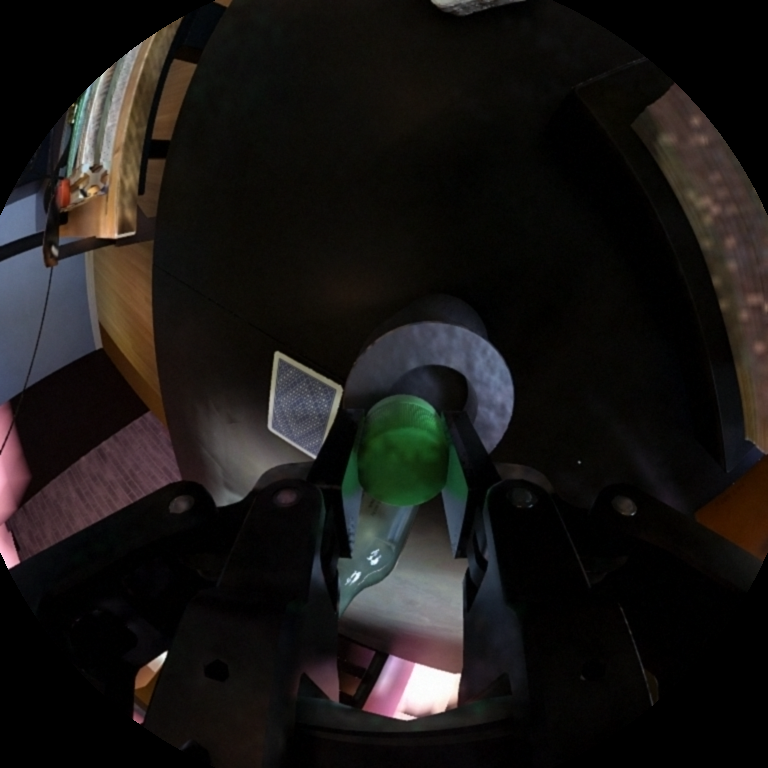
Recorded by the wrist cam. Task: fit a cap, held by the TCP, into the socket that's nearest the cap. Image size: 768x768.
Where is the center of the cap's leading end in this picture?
[402, 430]

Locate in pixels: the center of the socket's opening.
[431, 410]

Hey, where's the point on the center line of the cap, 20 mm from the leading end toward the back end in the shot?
[403, 466]

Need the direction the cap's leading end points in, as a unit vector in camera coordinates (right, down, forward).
[0.04, -0.31, 0.95]

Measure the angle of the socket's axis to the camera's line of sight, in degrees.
26.2°

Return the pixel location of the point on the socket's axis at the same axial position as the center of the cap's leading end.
[432, 414]

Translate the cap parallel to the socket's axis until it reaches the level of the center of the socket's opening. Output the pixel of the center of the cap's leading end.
[402, 426]

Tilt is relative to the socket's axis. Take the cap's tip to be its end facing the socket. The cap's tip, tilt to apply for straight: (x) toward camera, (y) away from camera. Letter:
x

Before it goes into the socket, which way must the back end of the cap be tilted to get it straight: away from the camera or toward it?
The back end must be tilted 1.7° away from the camera.

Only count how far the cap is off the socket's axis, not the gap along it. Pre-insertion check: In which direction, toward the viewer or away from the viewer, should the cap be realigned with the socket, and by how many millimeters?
Toward the viewer, 4.0 mm

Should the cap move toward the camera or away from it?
toward
